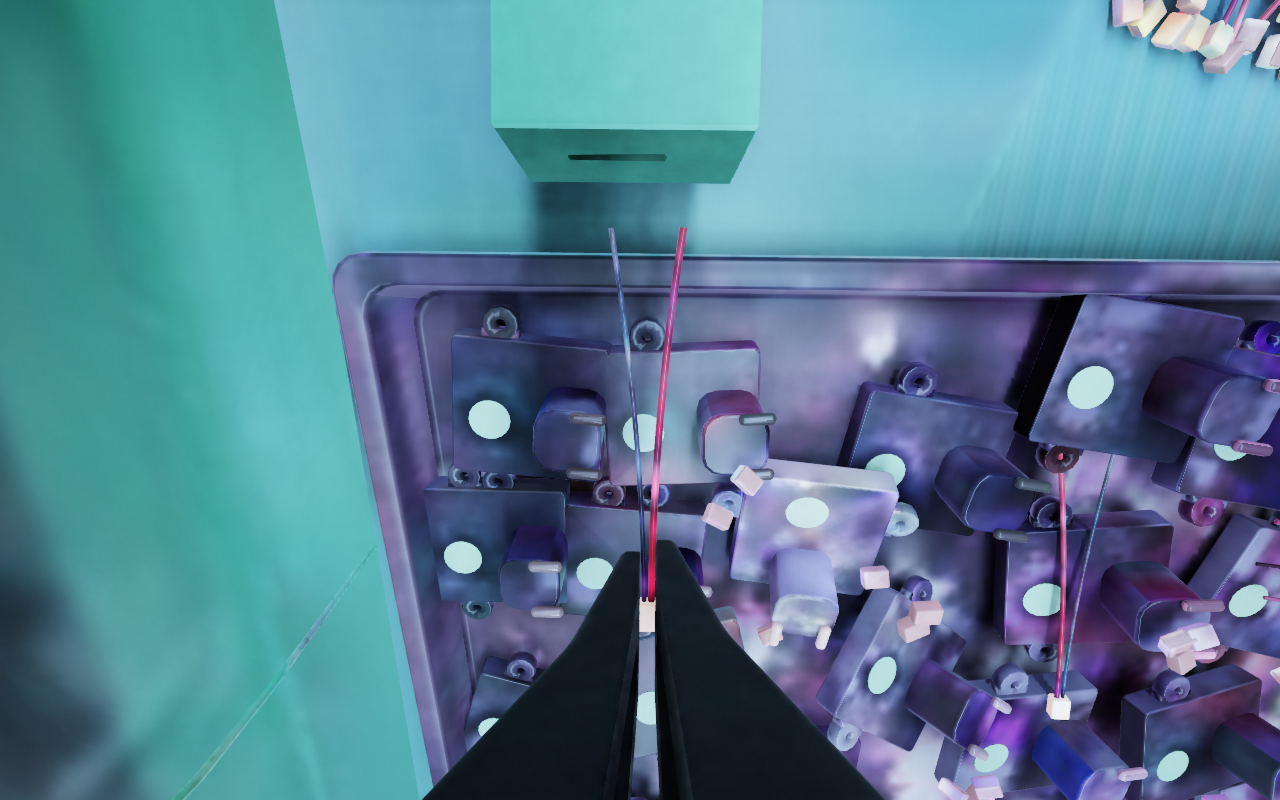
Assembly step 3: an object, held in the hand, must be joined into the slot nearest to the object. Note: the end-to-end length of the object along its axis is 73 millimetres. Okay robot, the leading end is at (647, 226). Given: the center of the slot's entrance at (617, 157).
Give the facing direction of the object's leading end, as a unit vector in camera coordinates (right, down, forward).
[0.00, -0.97, -0.25]
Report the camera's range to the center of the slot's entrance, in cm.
9.8 cm
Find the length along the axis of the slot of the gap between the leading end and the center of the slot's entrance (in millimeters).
9 mm
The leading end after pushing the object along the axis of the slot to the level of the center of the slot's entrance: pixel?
(648, 167)
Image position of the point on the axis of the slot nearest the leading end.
(616, 219)
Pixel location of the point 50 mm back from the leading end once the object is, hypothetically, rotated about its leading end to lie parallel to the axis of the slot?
(642, 534)
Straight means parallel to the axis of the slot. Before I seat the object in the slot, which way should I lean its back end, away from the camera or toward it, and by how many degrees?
Toward the camera, by 10 degrees.
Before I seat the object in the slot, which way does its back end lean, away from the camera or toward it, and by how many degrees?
Away from the camera, by 10 degrees.
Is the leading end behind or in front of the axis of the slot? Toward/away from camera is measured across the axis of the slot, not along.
Behind
